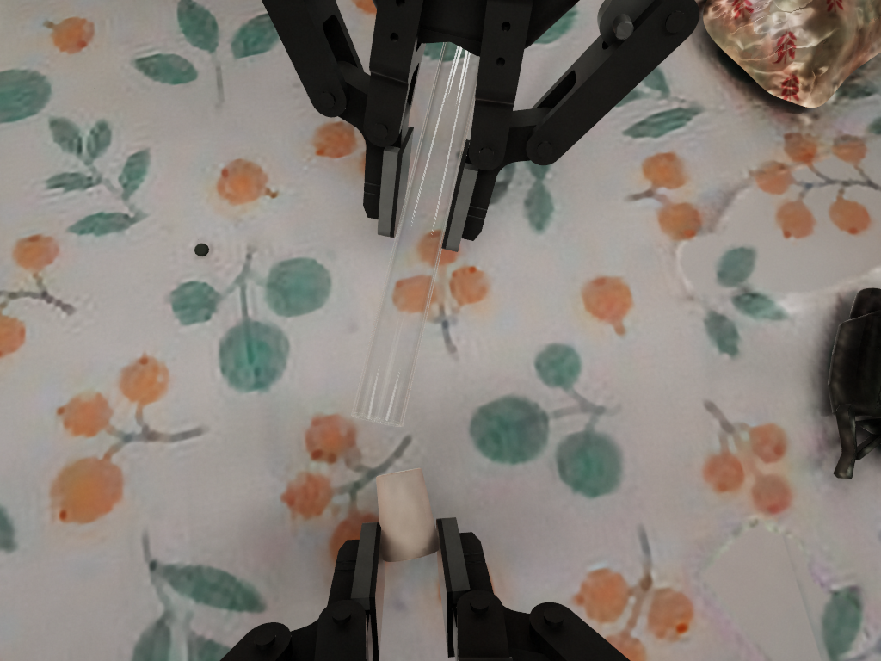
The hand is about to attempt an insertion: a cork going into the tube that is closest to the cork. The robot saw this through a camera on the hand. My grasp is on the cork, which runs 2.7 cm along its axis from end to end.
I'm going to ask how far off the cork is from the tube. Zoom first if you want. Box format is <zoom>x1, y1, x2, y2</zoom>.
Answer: <zoom>290, 360, 530, 600</zoom>
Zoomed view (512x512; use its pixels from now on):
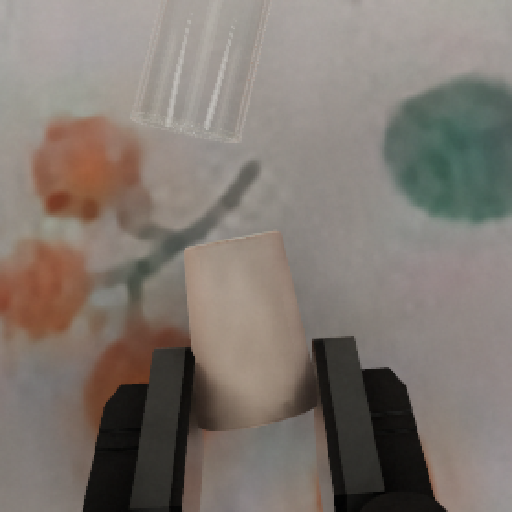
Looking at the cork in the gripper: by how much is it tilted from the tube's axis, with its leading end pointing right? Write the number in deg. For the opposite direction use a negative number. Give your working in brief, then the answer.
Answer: Leading end at (232, 239)
20 mm back along its center line: (252, 368)
If it were straight, that would be at (203, 368)
The difference has a component of 47.5 px right
At about 6.35 px/mm, that's 47.5 / 6.35 = 7.5 mm
Its rear end leans asin(7.5 / 20) = 22° that way, so its leading end points left
Final answer: -22
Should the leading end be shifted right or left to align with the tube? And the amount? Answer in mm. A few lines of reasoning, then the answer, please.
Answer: Leading end at (232, 239), tube at (185, 131)
Gap along the axis ≈ 15.7 mm
Pushed straight in, it lands at (253, 142)
Its miss has a component of 68.7 px right
Scale that way ≈ 5.92 px/mm
Offset = 68.7 / 5.92 = 11.6 mm
Final answer: Left, 11.6 mm
